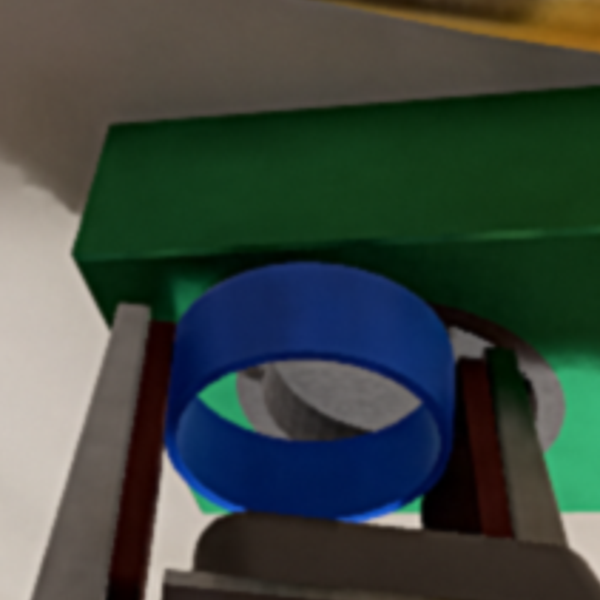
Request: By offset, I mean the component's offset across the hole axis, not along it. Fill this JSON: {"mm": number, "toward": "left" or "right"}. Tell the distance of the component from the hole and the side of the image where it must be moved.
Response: {"mm": 11.2, "toward": "right"}
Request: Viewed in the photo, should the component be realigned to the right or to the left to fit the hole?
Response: Right
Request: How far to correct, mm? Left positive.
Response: -11.2 mm
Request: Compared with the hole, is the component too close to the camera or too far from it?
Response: Too close
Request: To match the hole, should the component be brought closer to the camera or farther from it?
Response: Farther
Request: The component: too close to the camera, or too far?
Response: Too close
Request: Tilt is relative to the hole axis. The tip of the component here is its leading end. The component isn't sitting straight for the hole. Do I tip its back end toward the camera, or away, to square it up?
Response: Away
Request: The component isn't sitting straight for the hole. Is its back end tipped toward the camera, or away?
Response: Toward
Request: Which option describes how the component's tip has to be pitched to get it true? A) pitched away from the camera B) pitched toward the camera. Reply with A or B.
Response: B
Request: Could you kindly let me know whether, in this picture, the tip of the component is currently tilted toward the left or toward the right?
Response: The tip is tilted toward the left.
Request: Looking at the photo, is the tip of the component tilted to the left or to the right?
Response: To the left.
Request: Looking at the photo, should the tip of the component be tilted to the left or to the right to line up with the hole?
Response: To the right.
